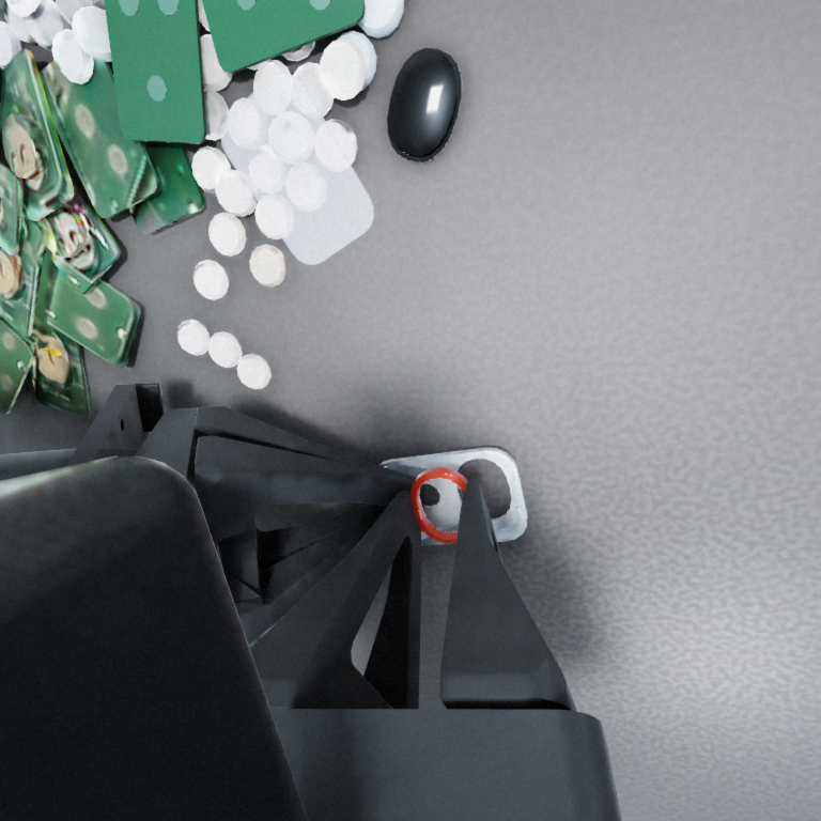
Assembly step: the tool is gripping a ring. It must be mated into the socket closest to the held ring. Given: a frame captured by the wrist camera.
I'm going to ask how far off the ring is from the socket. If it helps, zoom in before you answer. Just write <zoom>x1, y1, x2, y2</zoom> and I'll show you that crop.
<zoom>320, 310, 640, 630</zoom>
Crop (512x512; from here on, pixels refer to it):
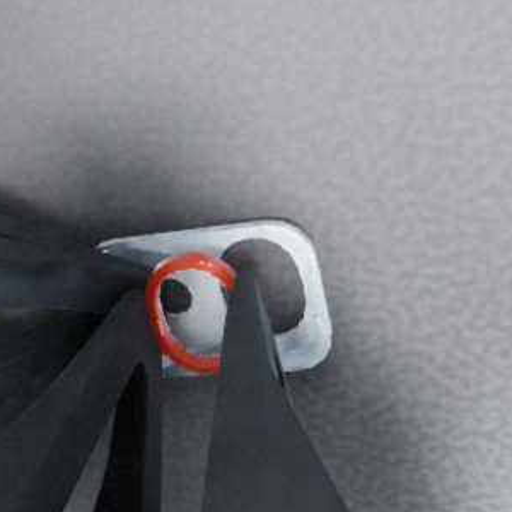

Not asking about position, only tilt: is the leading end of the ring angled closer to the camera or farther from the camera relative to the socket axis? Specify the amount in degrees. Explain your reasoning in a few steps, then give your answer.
If it were straight, the ring would be seen about 34° from end-on
It's seen about 34° from end-on
Its back end leans 34 - 34 = 0°
Answer: 0°

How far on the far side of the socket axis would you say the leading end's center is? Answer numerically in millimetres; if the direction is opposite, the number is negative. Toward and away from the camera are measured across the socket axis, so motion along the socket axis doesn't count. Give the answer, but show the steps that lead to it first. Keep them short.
Leading end at (200, 309), socket at (203, 306)
Gap along the axis ≈ 4.7 mm
Pushed straight in, it lands at (204, 297)
Its miss has a component of 8.2 px closer to the camera
Scale that way ≈ 3.77 px/mm
Offset = 8.2 / 3.77 = 2.2 mm
Answer: -2.2
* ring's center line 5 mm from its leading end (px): (197, 322)
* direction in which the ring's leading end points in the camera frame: [0.21, -0.36, 0.91]
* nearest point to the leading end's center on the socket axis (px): (199, 317)
